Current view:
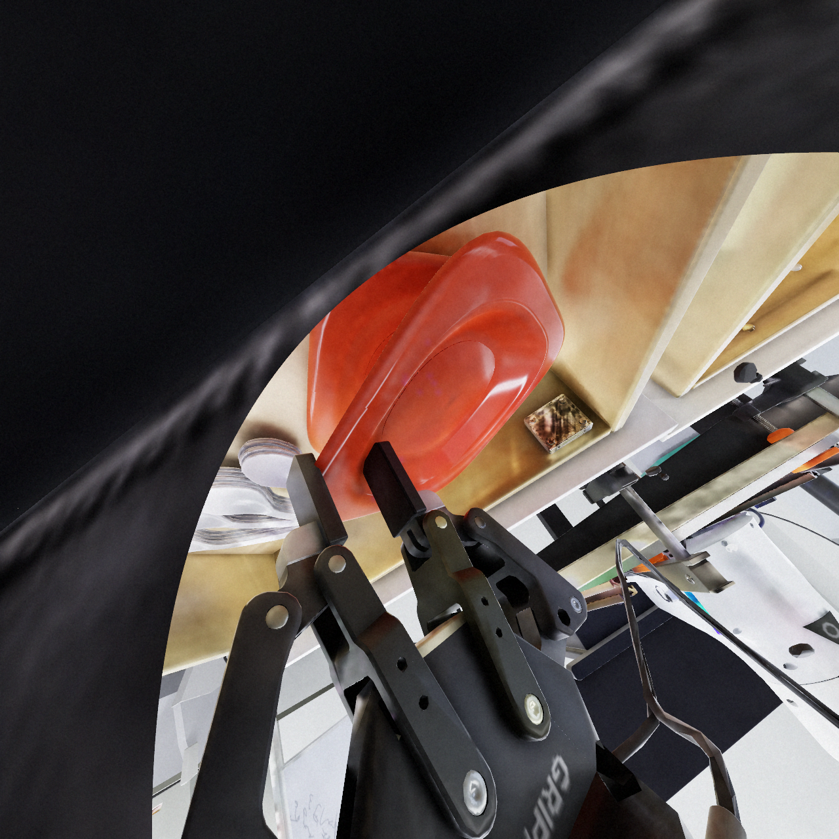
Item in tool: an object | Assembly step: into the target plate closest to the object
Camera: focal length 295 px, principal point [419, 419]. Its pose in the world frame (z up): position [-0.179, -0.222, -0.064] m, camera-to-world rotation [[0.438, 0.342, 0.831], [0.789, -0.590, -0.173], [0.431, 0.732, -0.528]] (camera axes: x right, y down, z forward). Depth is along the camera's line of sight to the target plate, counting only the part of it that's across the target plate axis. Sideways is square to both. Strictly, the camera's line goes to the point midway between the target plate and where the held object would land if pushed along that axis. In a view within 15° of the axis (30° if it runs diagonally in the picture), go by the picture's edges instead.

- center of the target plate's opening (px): [427, 381]
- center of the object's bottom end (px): [441, 402]
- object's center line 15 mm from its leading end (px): [459, 419]
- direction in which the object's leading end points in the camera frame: [-0.61, -0.64, 0.46]
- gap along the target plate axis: 34.6 mm
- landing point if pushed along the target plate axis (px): [416, 364]
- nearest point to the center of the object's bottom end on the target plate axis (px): [451, 417]
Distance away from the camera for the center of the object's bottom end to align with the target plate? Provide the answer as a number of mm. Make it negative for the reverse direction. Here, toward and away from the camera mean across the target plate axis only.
21.5
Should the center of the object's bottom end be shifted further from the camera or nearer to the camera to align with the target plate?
further
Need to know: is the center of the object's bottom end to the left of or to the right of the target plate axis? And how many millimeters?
0.0 mm
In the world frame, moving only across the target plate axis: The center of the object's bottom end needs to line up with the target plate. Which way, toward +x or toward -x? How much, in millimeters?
+x, 21.4 mm
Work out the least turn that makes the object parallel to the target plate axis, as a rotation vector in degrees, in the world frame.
[11, -6, 0]
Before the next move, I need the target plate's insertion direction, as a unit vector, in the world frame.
[0.00, 0.00, -1.00]
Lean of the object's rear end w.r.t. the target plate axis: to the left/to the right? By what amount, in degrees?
right, 11.3°
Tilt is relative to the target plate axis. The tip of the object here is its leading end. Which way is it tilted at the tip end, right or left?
left
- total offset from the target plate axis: 21.5 mm
